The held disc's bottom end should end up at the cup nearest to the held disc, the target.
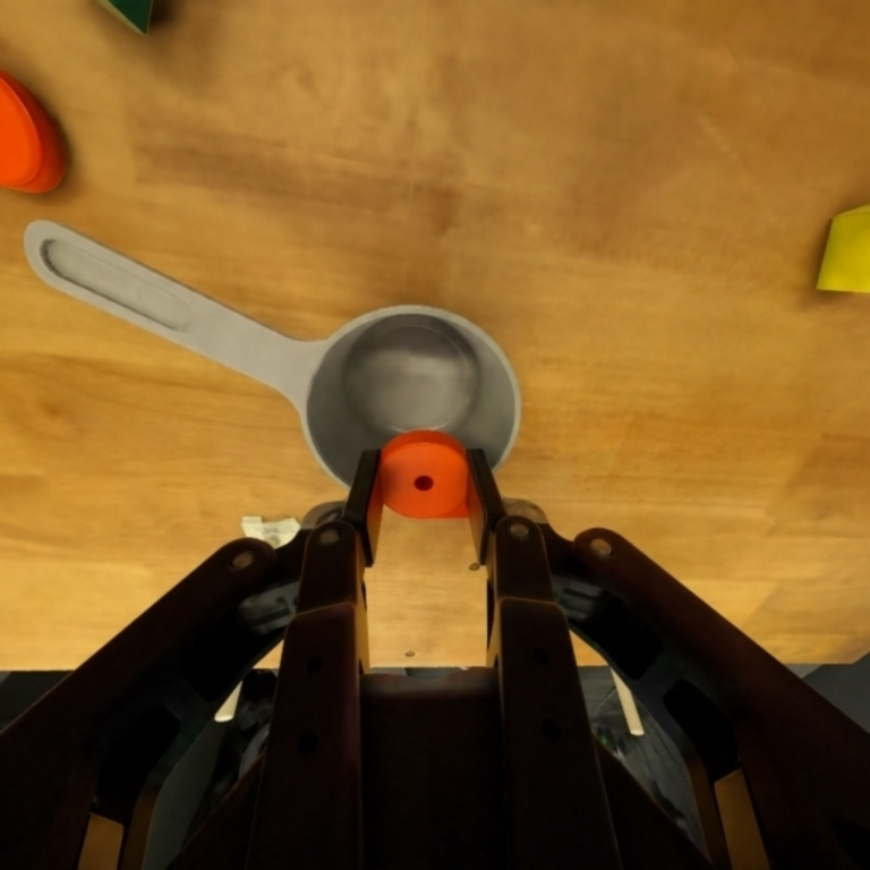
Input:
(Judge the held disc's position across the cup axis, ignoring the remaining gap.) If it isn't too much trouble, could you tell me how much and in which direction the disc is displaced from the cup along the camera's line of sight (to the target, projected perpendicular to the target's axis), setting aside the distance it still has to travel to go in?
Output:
17 mm away from the camera
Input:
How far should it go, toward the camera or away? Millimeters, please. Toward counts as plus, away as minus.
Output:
+17 mm
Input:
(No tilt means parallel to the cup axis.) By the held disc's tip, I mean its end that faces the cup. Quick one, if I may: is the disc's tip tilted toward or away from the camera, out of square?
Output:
Toward
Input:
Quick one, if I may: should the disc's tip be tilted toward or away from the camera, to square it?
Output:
Away
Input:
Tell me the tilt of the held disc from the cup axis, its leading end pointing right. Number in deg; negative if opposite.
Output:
1.5
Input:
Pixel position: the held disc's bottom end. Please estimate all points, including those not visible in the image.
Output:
(424, 468)
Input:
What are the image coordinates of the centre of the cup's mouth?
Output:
(413, 424)
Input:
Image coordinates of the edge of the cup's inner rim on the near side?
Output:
(408, 313)
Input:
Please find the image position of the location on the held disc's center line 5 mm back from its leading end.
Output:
(424, 476)
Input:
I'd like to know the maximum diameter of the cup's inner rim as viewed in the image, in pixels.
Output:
208
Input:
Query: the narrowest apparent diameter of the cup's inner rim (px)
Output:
190
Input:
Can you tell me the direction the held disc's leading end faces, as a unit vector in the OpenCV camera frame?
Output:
[-0.04, -0.51, 0.86]
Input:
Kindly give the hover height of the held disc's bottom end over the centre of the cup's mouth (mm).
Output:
6
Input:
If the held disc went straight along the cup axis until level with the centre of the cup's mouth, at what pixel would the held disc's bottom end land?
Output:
(423, 460)
